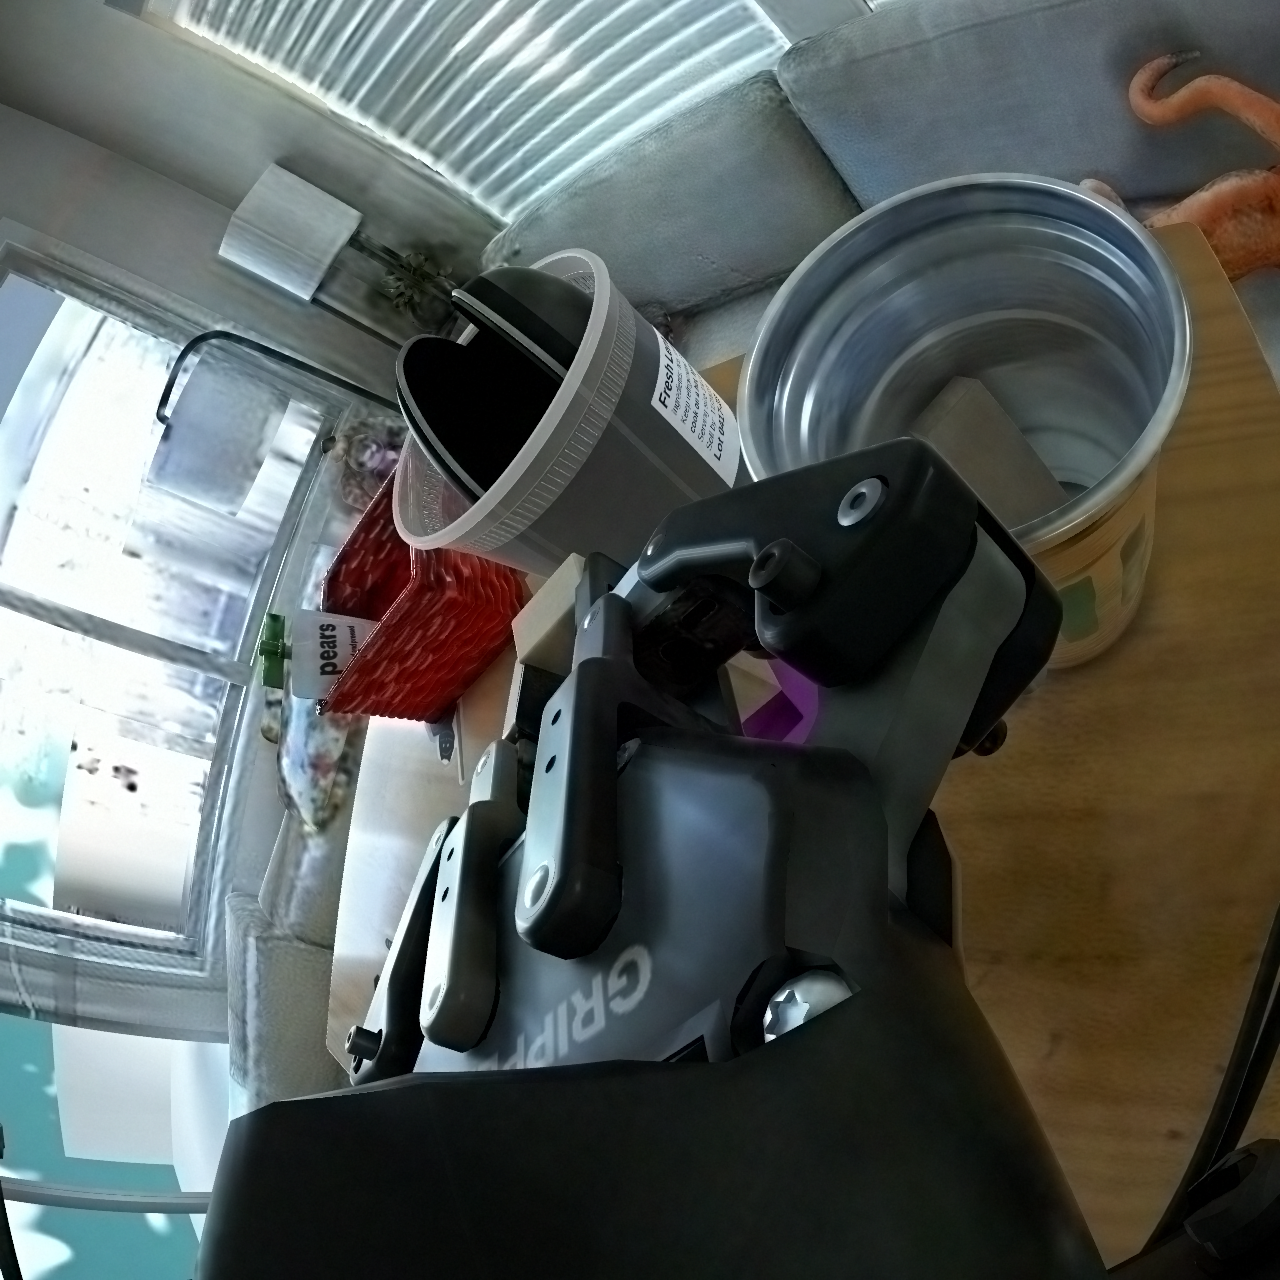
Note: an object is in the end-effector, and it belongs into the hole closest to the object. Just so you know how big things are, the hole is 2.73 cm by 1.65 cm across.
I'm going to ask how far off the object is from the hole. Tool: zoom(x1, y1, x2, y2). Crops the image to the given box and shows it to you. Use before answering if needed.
zoom(470, 380, 990, 900)
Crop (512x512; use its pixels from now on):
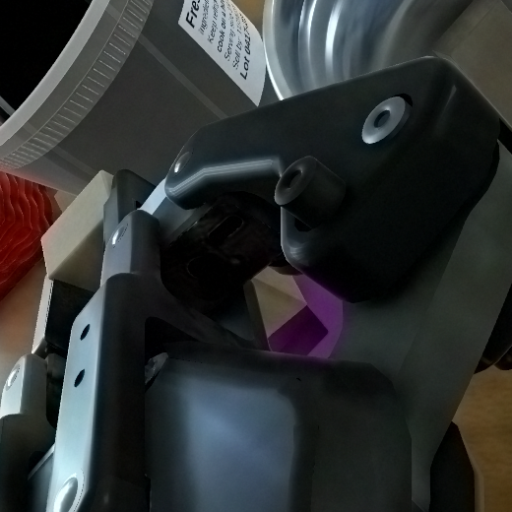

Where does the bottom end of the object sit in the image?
[269, 312]

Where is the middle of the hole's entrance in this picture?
[289, 343]

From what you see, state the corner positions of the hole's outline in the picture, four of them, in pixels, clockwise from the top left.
[302, 300], [329, 331], [276, 387], [252, 354]

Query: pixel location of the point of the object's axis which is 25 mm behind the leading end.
[216, 288]

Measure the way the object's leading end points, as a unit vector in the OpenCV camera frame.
[0.71, 0.33, 0.63]

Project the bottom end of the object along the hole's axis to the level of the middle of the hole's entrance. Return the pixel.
[313, 330]

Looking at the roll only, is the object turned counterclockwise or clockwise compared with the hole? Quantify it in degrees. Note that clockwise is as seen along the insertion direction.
10° clockwise

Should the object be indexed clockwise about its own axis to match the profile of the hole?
No

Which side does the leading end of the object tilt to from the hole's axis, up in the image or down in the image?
Down

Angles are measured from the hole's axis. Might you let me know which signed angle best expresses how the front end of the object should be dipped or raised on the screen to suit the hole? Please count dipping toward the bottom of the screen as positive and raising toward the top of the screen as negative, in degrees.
-2°

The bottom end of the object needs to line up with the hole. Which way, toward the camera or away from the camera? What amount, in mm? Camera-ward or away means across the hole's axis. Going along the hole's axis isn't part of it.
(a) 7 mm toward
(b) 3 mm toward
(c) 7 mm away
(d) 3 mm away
c

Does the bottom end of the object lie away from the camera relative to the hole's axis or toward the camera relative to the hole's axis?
Toward

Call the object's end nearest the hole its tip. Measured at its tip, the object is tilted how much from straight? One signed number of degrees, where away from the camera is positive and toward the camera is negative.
-4°

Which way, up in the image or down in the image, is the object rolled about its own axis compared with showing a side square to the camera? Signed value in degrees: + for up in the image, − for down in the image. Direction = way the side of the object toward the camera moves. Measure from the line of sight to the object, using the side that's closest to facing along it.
-33
